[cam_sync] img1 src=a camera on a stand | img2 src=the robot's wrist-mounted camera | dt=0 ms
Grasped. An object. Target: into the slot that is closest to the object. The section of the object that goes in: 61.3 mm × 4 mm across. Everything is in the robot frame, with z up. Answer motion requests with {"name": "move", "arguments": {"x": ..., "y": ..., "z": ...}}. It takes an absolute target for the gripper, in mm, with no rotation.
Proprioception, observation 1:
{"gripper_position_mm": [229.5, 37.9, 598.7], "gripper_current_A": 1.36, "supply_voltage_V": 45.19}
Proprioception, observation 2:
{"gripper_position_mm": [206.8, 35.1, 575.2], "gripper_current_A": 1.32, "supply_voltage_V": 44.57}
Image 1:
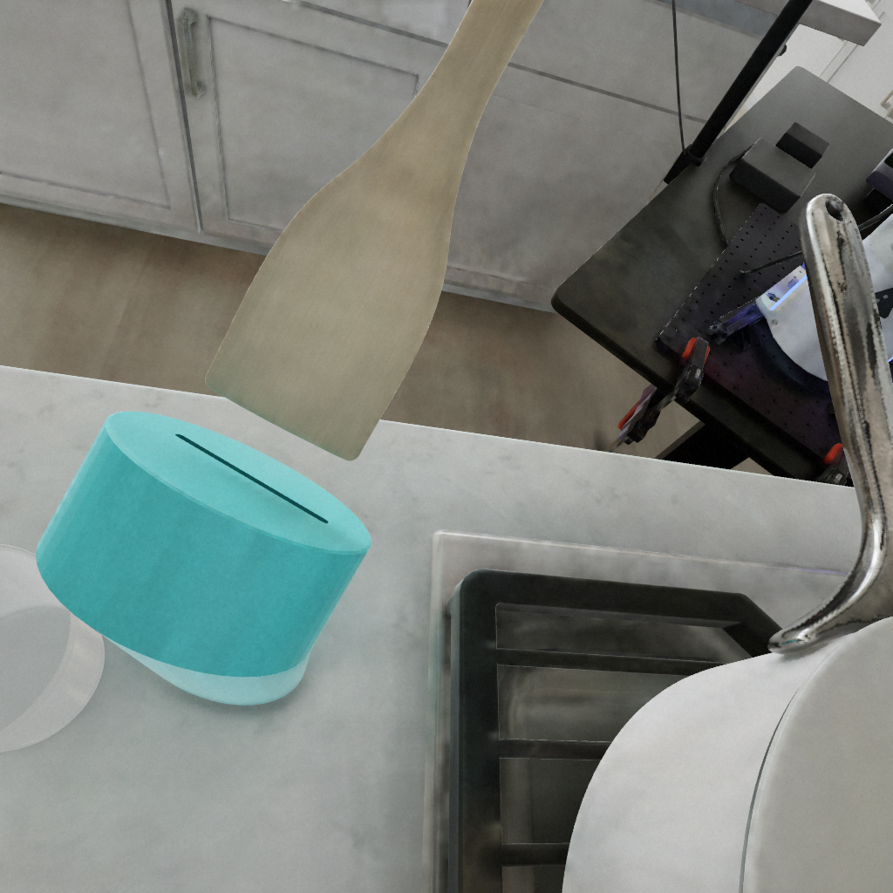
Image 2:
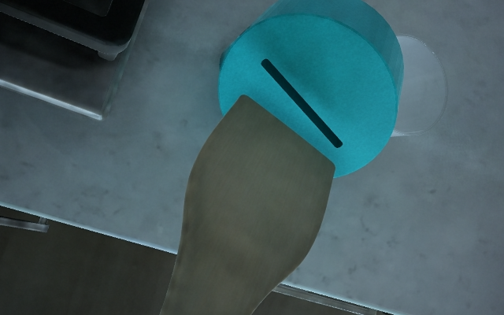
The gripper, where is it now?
[206.8, 35.1, 575.2]
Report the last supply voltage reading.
44.57 V
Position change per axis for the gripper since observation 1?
[-22.7, -2.8, -23.5]
